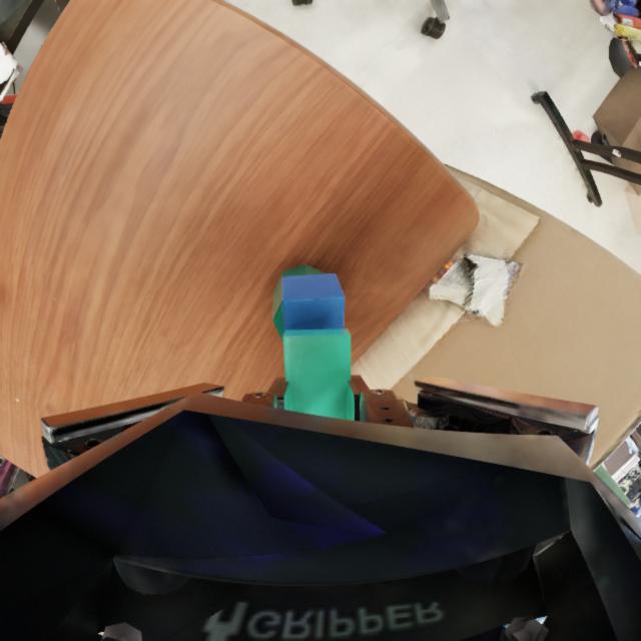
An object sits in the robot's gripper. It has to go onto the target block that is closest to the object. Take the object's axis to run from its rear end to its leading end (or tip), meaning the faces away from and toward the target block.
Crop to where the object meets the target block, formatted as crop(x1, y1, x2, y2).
crop(220, 260, 440, 480)
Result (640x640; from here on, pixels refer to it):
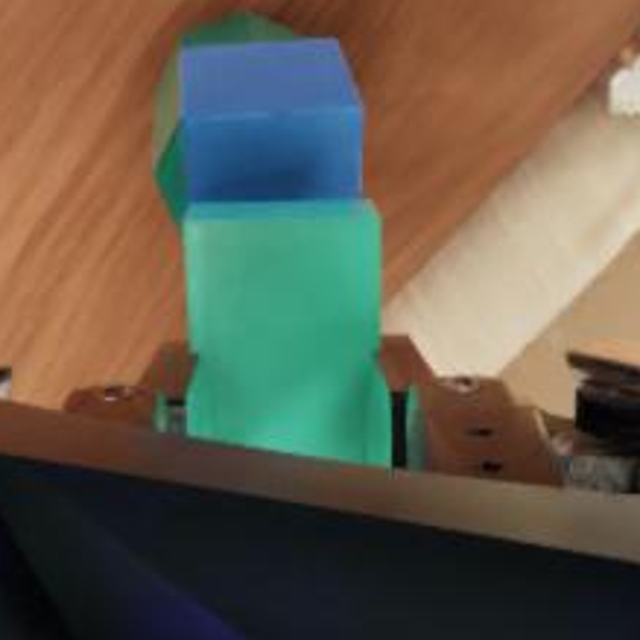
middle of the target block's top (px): (276, 267)
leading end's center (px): (285, 383)
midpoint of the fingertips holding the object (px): (286, 399)
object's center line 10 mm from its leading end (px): (286, 406)
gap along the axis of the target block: 17.9 mm
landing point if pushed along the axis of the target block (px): (274, 316)

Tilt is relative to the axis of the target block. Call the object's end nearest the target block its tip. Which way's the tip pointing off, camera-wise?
Away from the camera.

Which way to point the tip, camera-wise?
Toward the camera.

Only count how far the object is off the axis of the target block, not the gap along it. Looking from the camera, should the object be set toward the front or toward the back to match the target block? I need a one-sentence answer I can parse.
It should be set toward the front.
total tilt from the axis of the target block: 23°
